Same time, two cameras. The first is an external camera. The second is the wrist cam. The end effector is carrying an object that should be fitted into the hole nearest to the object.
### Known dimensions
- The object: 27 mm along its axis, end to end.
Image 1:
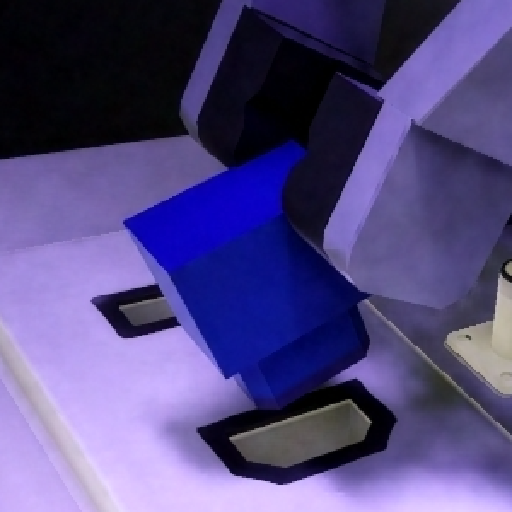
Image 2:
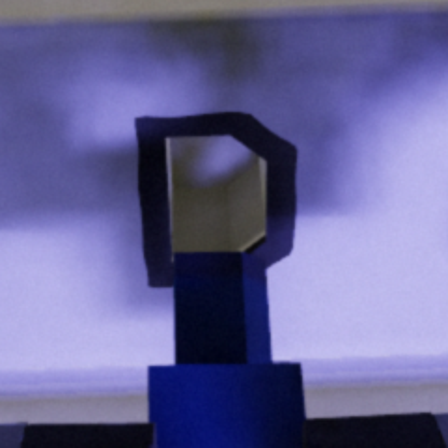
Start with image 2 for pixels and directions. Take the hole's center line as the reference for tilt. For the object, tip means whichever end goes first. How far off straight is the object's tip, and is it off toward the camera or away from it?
19°, toward the camera
